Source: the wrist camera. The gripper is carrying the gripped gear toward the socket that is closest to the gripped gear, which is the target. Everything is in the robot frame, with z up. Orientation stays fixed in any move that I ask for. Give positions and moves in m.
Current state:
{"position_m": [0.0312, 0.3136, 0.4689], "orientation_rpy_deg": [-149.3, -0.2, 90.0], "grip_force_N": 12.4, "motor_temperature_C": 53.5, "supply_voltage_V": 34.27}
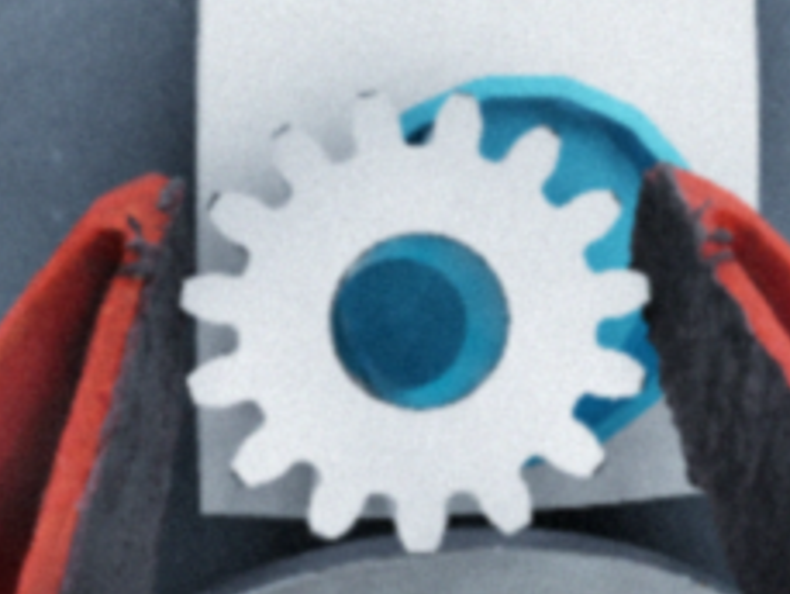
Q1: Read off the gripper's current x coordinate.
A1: 0.0312 m
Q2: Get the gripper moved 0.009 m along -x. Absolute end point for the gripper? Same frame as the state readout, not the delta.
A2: [0.0222, 0.3136, 0.4689]
